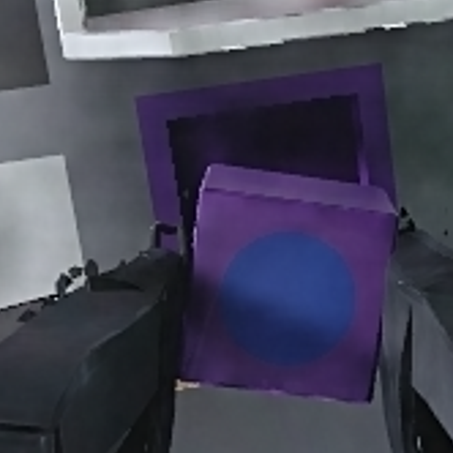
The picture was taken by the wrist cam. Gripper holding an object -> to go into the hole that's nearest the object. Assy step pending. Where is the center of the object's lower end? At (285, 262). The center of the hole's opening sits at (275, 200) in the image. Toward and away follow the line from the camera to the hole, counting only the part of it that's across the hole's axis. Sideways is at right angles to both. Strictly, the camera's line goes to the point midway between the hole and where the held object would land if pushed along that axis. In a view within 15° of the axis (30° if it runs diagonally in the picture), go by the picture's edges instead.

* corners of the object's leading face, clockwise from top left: (208, 162), (386, 187), (360, 358), (186, 336)
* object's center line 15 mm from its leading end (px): (287, 286)
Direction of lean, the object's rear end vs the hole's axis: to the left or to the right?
left
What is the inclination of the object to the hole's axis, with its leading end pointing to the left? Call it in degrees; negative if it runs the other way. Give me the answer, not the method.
-3.6
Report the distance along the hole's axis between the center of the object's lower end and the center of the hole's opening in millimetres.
Can't tell exactly when looking along the axis: roughly 0 to 20 mm. A look from the side would settle it.
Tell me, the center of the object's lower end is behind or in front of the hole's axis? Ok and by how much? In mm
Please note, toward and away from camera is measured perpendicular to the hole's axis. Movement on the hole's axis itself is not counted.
4.2 mm behind
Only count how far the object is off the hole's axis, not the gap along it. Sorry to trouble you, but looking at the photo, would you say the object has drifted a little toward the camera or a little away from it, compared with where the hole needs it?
away
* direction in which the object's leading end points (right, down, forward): [-0.09, -0.21, 0.97]
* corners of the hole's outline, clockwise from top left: (165, 119), (360, 94), (379, 277), (191, 303)
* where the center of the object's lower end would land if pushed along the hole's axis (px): (273, 235)
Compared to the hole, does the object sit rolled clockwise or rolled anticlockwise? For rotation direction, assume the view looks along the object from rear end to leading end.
clockwise
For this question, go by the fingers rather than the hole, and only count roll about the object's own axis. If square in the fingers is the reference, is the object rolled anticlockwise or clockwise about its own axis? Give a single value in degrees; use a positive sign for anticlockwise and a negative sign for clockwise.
-6.7
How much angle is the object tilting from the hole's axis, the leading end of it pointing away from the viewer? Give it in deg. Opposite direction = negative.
6.8
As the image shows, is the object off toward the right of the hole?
No
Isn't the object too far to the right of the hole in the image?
No
